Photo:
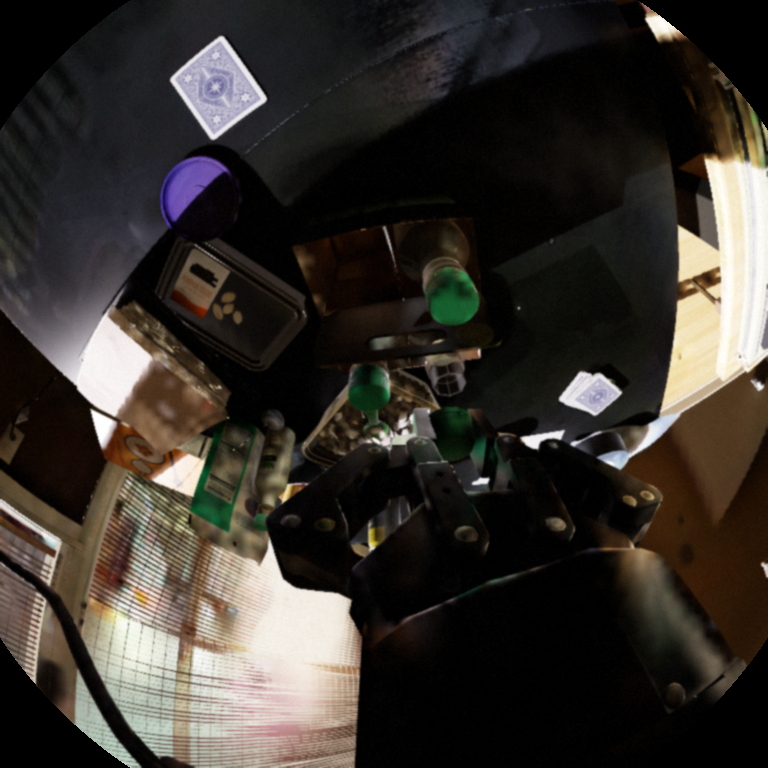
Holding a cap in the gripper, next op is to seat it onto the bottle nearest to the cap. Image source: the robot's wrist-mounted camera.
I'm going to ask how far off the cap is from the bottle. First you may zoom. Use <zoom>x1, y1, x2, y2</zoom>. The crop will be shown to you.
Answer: <zoom>380, 360, 490, 470</zoom>
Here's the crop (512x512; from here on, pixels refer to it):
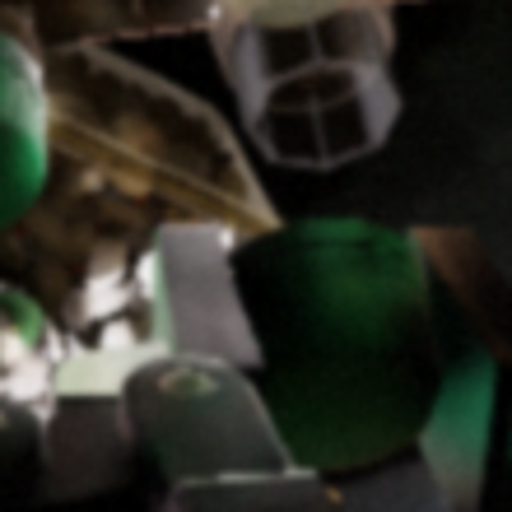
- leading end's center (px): [316, 287]
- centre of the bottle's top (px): [321, 115]
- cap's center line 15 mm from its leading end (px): [331, 395]
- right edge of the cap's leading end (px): [422, 267]
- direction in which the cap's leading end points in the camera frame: [0.01, -0.71, 0.70]
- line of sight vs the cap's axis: 53°
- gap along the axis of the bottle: 28.3 mm
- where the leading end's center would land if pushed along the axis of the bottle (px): [282, 114]
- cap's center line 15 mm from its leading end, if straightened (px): [335, 394]
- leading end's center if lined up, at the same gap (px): [359, 287]
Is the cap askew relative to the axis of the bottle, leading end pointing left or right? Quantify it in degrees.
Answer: right, 2°
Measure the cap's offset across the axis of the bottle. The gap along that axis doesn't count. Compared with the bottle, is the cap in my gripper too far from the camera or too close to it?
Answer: It's too close to the camera.
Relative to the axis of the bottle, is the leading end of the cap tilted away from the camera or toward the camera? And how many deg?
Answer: 0°
